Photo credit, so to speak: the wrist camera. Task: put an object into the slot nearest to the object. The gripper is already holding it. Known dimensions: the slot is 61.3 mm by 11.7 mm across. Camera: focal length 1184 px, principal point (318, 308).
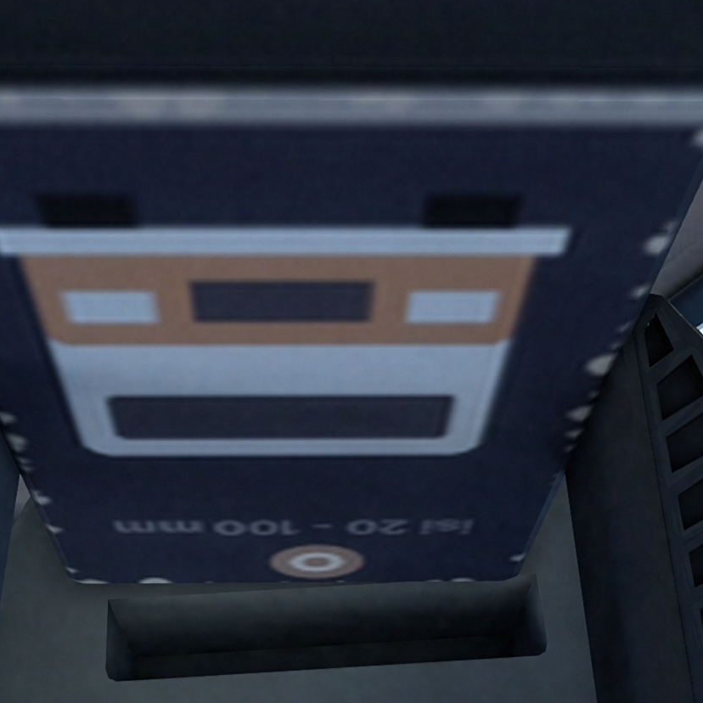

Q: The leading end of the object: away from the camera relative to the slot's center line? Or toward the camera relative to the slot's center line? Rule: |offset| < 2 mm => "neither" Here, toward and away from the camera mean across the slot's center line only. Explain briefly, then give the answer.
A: Leading end at (294, 550), slot at (325, 626)
Gap along the axis ≈ 12.8 mm
Pushed straight in, it lands at (295, 583)
Its miss has a component of 43.6 px away from the camera
Scale that way ≈ 6.89 px/mm
Offset = 43.6 / 6.89 = 6.3 mm
Final answer: Away
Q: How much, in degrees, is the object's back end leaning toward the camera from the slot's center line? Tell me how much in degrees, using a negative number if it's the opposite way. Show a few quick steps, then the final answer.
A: If it were straight, the object would be seen about 21° from end-on
It's seen about 21° from end-on
Its back end leans 21 - 21 = 0°
Final answer: 0
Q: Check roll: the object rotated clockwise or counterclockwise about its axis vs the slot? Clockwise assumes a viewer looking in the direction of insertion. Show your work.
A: Across its leading end, its midline runs from (74, 551) to (512, 549)
Matched to the slot, that would run from (73, 561) to (510, 539)
So it's rolled about 3° clockwise
Final answer: Clockwise
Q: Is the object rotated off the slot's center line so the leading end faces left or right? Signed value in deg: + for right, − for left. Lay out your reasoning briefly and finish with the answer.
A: Leading end at (294, 550)
50 mm back along its center line: (295, 365)
If it were straight, that would be at (286, 361)
The difference has a component of 9.0 px right
At about 10.16 px/mm, that's 9.0 / 10.16 = 0.9 mm
Its back end leans asin(0.9 / 50) = 1° that way, so its leading end points left
Final answer: -1
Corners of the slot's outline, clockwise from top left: (107, 599), (536, 574), (549, 655), (104, 682)
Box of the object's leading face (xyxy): [70, 515, 515, 587]
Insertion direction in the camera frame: [0.00, 0.54, 0.84]
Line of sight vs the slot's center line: 18°
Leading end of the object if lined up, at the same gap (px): (326, 596)
